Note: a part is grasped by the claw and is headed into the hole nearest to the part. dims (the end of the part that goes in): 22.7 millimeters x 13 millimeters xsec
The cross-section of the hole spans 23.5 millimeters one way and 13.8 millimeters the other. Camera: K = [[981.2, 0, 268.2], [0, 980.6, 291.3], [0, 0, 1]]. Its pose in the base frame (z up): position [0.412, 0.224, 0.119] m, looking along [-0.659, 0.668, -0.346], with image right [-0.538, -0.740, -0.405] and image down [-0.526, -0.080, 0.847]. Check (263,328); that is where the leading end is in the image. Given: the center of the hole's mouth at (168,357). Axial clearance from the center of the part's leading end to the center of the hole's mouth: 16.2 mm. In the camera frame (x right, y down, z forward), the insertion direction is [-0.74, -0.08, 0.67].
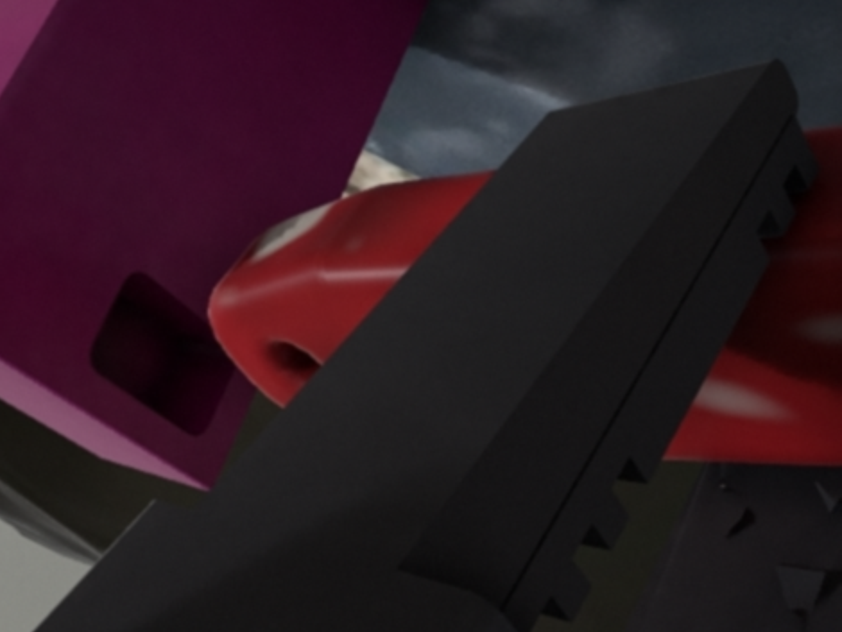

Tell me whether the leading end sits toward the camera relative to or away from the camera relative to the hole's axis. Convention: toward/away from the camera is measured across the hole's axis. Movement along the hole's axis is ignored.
Toward
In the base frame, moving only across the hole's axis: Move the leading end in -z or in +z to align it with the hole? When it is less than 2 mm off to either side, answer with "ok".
+z
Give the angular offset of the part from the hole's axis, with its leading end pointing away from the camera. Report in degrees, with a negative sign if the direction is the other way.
13
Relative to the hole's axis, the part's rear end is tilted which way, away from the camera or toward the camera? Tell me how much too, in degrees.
Toward, 13°
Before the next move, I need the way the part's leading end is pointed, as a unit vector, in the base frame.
[-0.24, 0.97, 0.01]
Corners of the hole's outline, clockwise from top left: (133,263), (242,352), (201,443), (82,363)
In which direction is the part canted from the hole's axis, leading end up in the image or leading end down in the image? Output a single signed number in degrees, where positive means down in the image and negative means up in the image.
6
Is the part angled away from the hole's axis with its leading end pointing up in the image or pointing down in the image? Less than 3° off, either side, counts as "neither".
Down
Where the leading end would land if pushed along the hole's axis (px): (169,315)
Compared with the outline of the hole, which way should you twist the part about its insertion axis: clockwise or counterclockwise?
Twist it counterclockwise.
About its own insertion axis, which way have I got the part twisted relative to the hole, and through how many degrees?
Clockwise, through 15 degrees.
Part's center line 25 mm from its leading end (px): (417,321)
